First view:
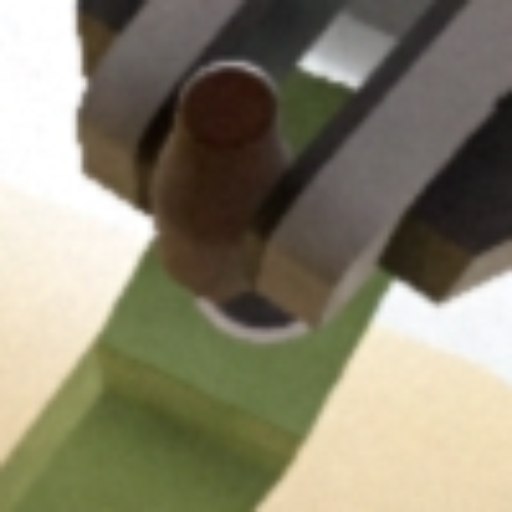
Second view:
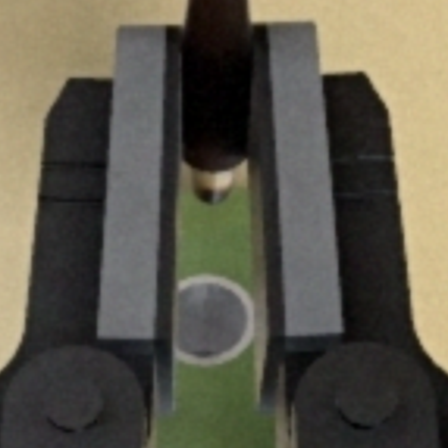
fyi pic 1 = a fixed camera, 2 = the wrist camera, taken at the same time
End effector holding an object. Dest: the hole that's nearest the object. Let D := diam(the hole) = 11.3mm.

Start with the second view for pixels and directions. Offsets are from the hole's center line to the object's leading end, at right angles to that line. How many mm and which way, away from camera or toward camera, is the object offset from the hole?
7.9 mm away from the camera.
